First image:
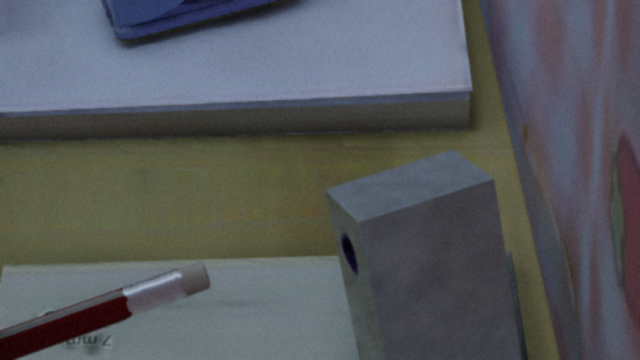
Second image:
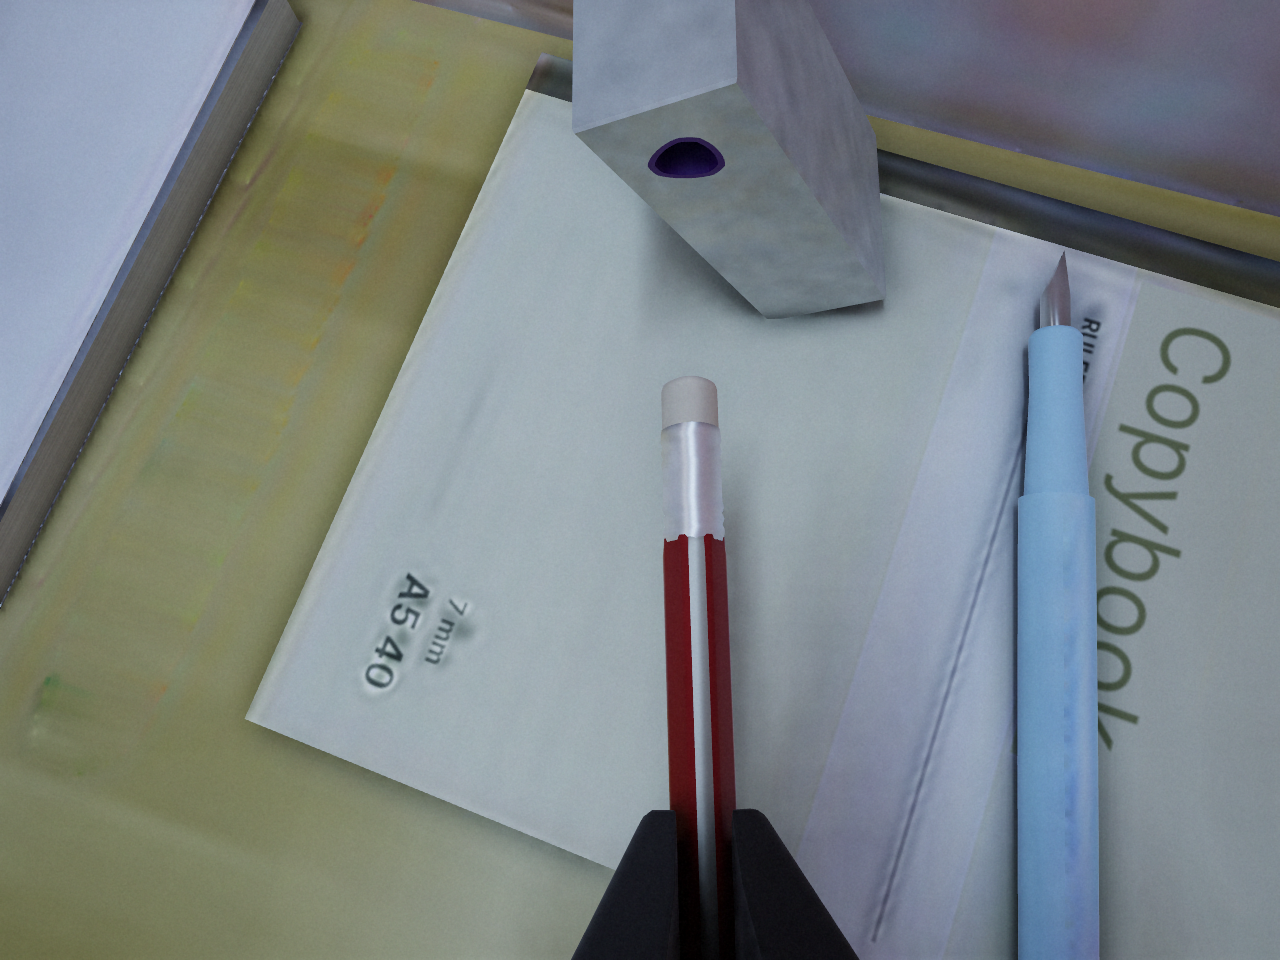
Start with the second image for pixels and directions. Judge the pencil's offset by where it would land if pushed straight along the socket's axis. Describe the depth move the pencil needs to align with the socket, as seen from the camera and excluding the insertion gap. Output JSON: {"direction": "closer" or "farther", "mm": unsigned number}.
{"direction": "farther", "mm": 8.9}

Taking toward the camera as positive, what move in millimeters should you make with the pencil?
-8.9 mm

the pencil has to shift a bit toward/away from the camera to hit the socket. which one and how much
away, 8.9 mm
